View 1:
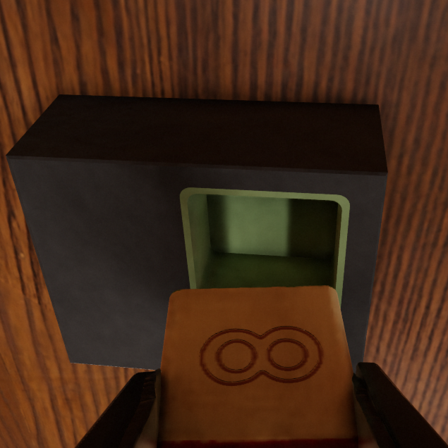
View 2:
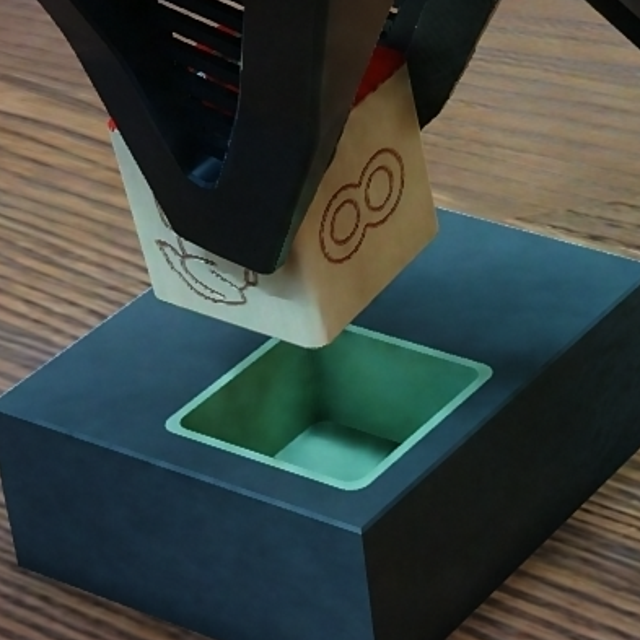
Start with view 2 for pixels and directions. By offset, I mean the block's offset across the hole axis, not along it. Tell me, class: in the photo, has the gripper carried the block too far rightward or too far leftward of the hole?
It has carried it too far leftward.

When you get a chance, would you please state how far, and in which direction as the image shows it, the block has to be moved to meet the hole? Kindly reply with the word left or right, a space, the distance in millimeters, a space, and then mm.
right 2 mm

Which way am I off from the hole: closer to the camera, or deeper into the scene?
Deeper into the scene.

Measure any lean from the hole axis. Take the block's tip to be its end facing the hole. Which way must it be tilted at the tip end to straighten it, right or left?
left

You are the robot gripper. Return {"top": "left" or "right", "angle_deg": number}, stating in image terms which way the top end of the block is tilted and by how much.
{"top": "left", "angle_deg": 5}

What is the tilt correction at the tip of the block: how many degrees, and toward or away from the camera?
7° toward the camera

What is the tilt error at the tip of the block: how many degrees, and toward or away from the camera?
7° away from the camera
